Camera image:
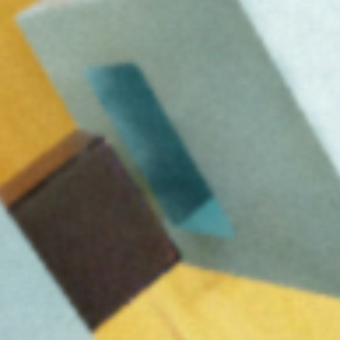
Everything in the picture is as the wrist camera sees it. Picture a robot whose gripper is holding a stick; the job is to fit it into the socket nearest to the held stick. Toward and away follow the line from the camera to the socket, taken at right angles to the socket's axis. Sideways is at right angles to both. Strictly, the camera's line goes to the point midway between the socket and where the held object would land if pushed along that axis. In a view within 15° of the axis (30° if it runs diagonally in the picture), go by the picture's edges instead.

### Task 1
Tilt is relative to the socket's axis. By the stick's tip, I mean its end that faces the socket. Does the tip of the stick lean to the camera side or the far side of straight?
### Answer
It leans to the camera side, by 11°.

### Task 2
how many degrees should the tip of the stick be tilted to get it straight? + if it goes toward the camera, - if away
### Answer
-11°

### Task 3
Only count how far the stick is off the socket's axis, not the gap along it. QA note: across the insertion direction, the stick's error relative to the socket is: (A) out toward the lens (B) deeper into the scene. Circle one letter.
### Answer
B

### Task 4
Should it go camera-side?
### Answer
Yes.

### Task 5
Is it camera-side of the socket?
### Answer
No.

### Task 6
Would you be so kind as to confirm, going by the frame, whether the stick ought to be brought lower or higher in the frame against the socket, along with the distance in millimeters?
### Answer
Higher, 2 mm

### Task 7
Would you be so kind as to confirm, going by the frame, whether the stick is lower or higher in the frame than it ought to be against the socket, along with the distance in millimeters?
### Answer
Lower, 2 mm
